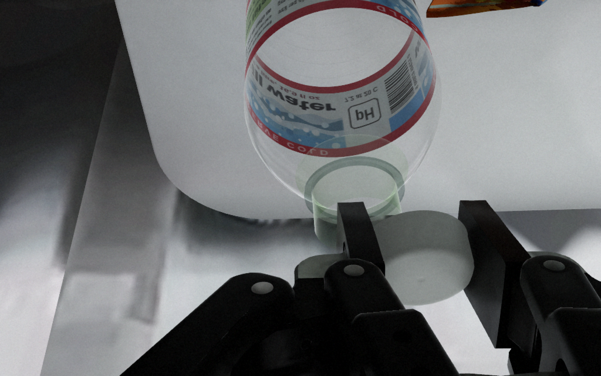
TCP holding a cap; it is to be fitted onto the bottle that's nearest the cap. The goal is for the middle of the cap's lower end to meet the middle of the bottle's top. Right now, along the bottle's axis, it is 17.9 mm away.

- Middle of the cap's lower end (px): [414, 243]
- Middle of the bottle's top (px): [354, 194]
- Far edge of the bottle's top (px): [360, 225]
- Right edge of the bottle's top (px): [405, 186]
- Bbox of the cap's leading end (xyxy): [361, 210, 467, 273]
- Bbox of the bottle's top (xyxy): [304, 160, 405, 225]
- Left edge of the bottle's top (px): [304, 202]
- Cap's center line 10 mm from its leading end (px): [420, 276]
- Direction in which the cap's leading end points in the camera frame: [-0.03, -0.75, 0.66]
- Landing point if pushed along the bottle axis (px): [403, 191]
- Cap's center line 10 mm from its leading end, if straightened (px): [420, 276]

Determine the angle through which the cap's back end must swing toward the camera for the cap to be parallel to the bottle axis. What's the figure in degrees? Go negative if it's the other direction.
-1
